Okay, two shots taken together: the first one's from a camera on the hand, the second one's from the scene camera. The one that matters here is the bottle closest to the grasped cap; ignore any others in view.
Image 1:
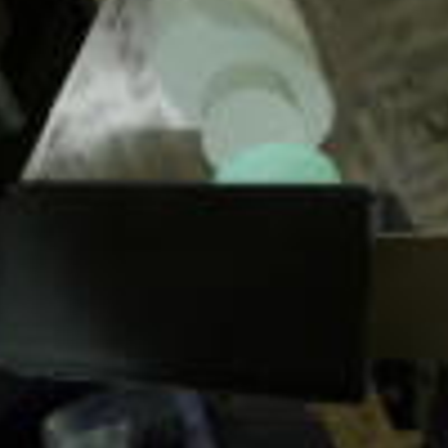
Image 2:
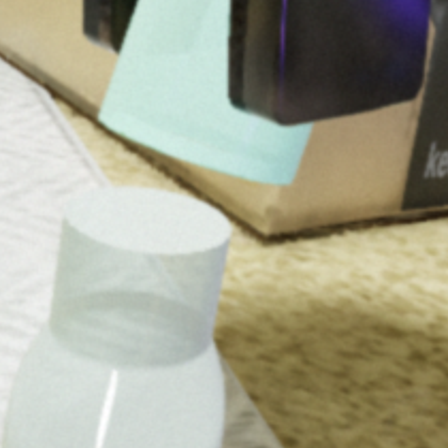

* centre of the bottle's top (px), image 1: (252, 136)
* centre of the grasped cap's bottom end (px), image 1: (274, 190)
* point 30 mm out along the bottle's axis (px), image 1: (268, 220)
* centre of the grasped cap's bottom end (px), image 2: (195, 151)
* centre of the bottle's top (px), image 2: (149, 218)
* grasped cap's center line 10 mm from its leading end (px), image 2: (225, 67)
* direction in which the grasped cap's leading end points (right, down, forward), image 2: [-0.34, 0.94, 0.06]
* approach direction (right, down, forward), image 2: [-0.20, 0.93, 0.30]
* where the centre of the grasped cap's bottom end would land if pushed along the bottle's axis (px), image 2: (188, 196)
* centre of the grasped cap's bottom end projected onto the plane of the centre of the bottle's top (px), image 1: (271, 176)
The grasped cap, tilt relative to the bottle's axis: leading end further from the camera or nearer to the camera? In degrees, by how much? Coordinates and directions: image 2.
12 degrees nearer
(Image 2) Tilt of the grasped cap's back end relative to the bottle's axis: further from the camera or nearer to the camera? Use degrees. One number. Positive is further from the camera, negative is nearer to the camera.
+12
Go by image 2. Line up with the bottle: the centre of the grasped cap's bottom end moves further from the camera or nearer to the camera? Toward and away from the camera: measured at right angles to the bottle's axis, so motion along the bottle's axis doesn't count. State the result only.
nearer
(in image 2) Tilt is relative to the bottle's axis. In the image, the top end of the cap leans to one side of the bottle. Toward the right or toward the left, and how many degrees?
Toward the right, 10°
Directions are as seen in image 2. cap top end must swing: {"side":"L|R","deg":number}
{"side":"L","deg":10}
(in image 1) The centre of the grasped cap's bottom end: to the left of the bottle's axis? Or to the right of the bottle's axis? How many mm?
2 mm right
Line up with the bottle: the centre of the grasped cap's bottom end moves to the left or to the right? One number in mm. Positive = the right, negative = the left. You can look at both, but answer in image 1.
-2
